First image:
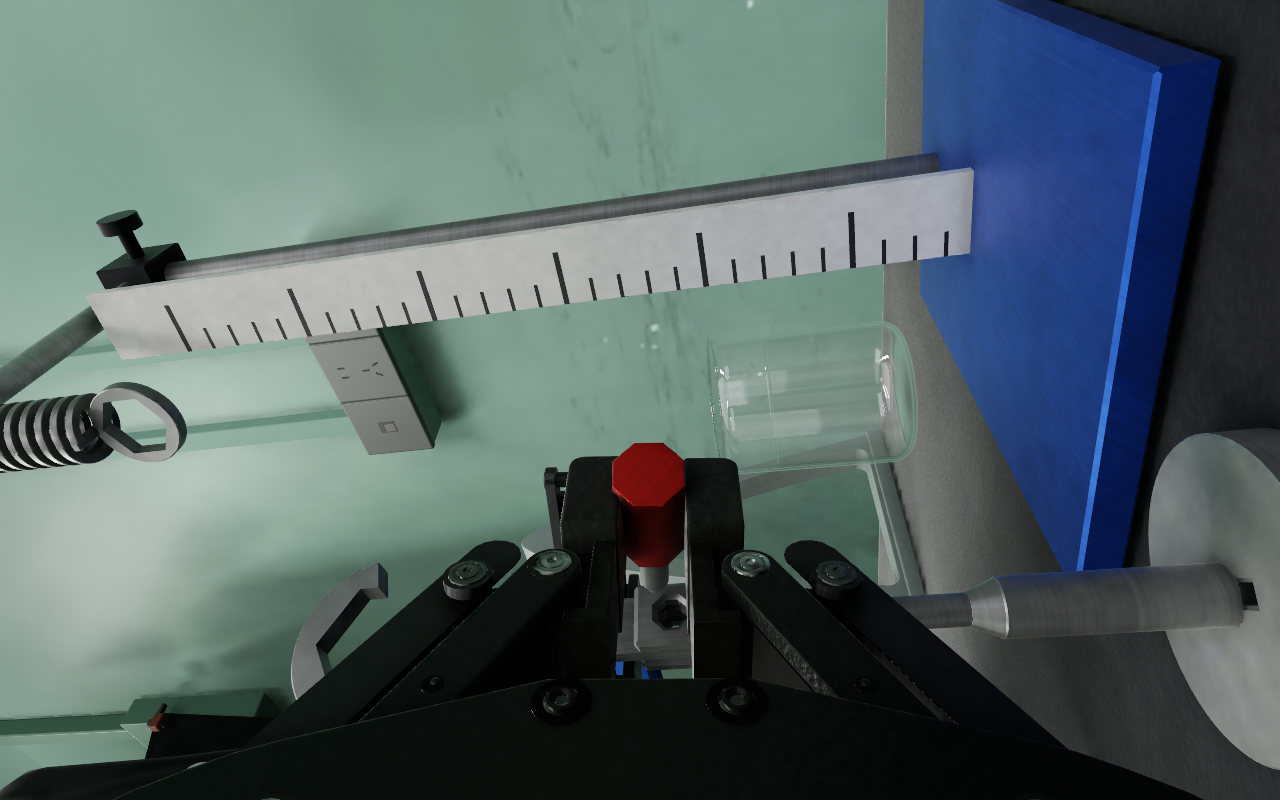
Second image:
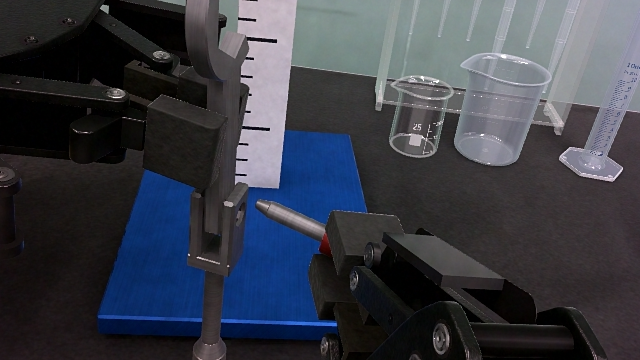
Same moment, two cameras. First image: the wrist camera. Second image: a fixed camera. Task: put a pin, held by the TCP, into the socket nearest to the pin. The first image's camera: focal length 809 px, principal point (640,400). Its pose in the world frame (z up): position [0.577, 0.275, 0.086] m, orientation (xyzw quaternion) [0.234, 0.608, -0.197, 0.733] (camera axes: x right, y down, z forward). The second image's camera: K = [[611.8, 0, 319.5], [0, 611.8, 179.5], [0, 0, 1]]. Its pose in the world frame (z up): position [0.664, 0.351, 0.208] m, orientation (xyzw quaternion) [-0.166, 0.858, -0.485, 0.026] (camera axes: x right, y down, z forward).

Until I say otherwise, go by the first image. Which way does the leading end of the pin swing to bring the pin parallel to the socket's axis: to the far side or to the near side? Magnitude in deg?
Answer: near side, 7 degrees

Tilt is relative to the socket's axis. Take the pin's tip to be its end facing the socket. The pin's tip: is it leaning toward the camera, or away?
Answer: away

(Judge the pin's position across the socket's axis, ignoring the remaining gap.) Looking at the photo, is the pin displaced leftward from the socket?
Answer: Yes

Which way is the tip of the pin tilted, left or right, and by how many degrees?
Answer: Left, 5 degrees

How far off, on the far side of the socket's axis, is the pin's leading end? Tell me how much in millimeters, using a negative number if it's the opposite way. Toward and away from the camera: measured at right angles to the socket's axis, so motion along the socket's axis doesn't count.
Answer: 4

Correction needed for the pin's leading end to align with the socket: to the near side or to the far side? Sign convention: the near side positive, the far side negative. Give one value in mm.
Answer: 4
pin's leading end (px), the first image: (655,586)
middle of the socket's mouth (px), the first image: (671,611)
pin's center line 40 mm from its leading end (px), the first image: (649,485)
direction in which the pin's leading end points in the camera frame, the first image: [0.04, 0.55, 0.84]
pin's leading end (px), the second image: (256,203)
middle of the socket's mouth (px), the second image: (240,213)
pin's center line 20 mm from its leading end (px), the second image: (320,232)
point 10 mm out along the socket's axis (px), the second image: (274,223)
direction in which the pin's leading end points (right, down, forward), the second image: [-0.90, -0.40, 0.16]
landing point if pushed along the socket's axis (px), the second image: (245,200)
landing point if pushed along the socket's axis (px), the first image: (657,594)
